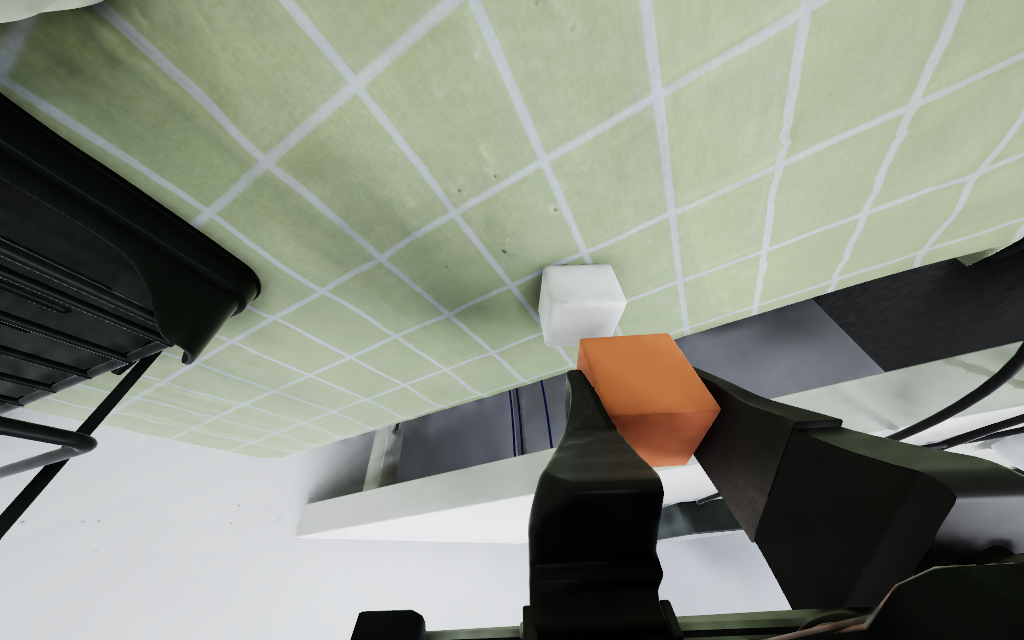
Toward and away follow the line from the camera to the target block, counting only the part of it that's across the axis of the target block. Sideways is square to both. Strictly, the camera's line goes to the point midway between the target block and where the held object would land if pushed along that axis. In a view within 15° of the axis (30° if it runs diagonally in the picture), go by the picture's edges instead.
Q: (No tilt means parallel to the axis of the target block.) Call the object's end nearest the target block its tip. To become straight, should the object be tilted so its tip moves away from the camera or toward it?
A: It should be tilted so its tip moves toward the camera.
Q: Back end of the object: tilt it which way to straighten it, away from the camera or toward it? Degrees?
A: Away from the camera, 12.0°
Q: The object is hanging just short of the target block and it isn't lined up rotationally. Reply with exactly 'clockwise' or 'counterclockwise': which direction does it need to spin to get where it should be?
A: clockwise
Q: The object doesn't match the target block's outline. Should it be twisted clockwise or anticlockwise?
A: clockwise
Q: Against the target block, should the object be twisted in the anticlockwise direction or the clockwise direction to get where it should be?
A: clockwise
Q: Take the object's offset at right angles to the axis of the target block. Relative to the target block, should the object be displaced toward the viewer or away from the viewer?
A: Toward the viewer
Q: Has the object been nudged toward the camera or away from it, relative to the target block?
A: Away from it
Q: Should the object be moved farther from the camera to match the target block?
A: No
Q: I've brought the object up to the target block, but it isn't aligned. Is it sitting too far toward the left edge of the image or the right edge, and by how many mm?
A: The right edge, 8.8 mm
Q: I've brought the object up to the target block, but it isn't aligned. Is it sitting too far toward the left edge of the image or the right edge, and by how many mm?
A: The right edge, 8.8 mm
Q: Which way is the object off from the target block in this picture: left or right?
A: right
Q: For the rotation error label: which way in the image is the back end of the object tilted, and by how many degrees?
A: Right, 2.5°
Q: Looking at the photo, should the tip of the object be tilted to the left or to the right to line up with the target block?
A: To the right.
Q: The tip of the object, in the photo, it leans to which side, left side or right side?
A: left
